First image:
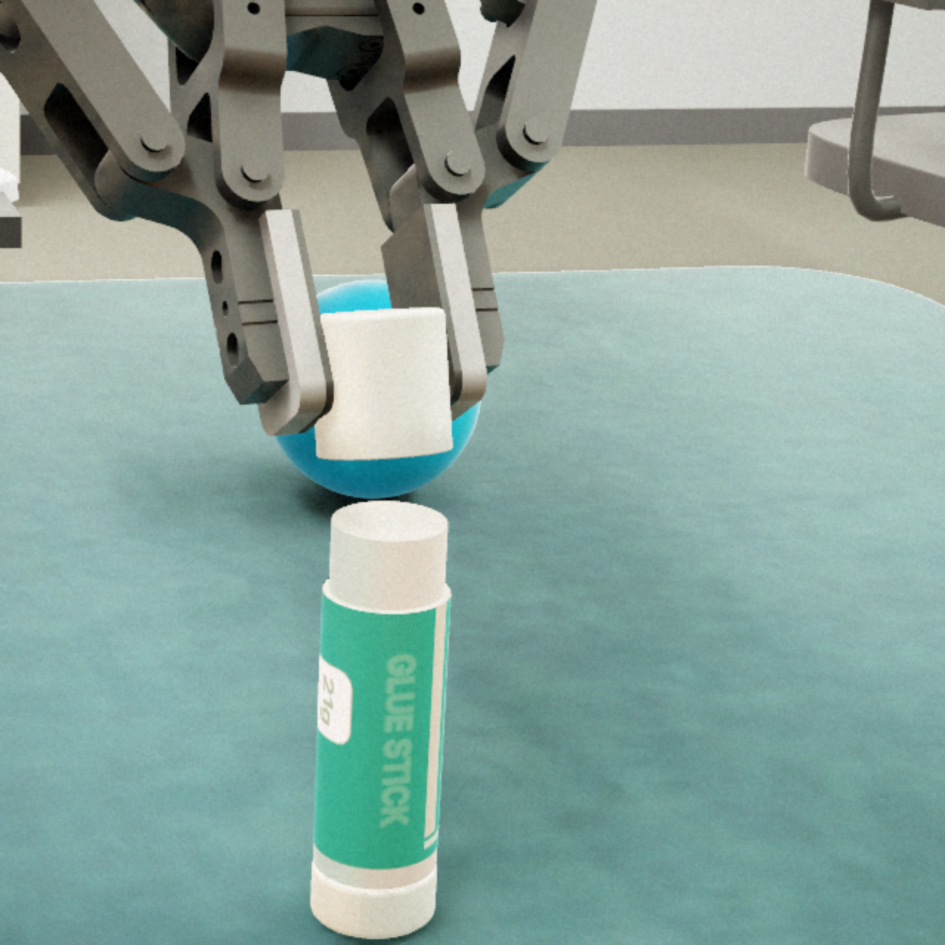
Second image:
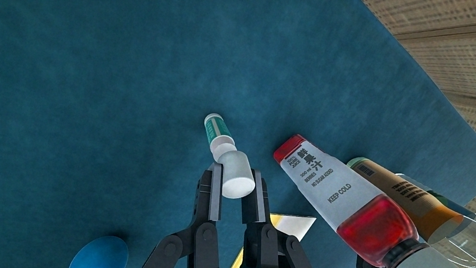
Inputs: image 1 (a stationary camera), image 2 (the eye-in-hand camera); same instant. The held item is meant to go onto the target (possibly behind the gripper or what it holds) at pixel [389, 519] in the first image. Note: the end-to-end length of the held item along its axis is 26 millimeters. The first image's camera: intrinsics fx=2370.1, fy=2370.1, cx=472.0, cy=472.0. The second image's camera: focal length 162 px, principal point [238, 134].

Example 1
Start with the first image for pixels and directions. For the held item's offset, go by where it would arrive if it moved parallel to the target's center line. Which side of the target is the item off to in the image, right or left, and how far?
Left, 1.6 mm
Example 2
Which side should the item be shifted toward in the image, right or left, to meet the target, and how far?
Right, 1.6 mm
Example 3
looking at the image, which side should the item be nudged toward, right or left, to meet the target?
right
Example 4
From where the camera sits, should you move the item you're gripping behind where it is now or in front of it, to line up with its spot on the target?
Behind
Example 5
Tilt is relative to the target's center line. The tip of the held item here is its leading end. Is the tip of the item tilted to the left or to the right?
The tip is tilted to the right.
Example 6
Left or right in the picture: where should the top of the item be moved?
Right
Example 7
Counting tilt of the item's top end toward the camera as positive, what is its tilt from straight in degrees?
-13°
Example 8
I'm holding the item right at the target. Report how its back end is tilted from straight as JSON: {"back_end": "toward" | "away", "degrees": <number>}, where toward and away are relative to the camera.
{"back_end": "away", "degrees": 13}
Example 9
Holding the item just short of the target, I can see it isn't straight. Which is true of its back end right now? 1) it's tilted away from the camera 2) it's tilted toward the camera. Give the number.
1
